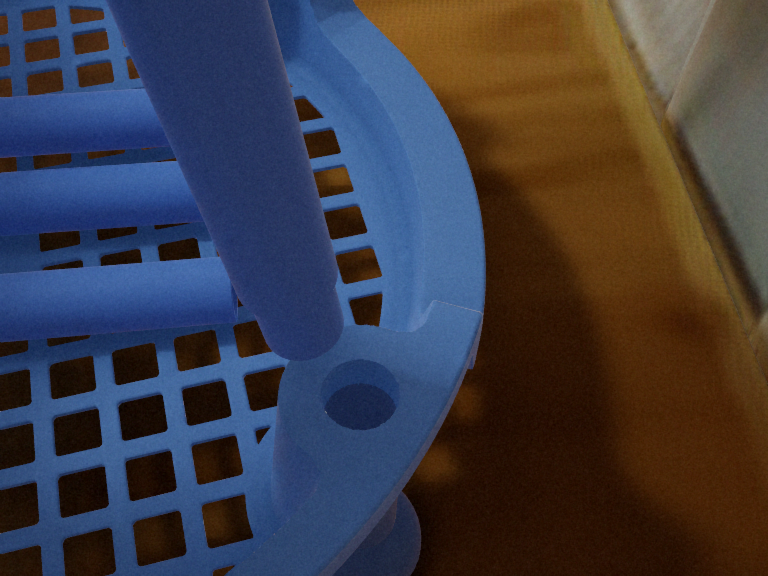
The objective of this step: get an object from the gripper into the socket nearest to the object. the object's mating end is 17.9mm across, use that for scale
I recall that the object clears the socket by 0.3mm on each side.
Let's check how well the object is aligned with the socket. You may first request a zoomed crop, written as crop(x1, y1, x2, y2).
crop(80, 100, 470, 490)
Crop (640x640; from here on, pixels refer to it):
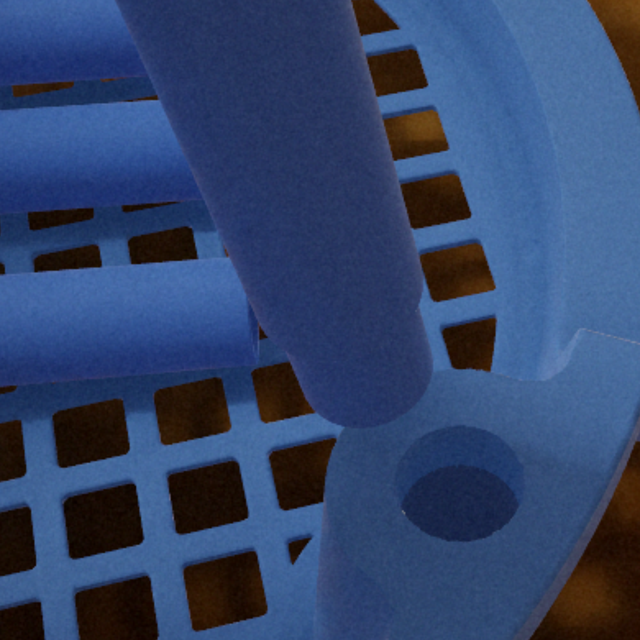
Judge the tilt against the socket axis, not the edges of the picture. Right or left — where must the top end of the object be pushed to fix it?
It must be pushed to the right.
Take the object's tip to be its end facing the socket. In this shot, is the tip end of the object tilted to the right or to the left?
It's tilted to the right.
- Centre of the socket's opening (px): (460, 482)
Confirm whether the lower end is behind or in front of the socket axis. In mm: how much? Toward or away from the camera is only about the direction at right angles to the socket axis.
5.8 mm behind
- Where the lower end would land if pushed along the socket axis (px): (375, 451)
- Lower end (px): (368, 373)
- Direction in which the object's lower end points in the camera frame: [0.11, 0.55, 0.83]
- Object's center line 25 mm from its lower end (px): (330, 266)
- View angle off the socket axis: 28 degrees
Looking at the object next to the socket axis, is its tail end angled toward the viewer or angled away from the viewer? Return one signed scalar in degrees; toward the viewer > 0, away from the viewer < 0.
0
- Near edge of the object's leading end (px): (369, 431)
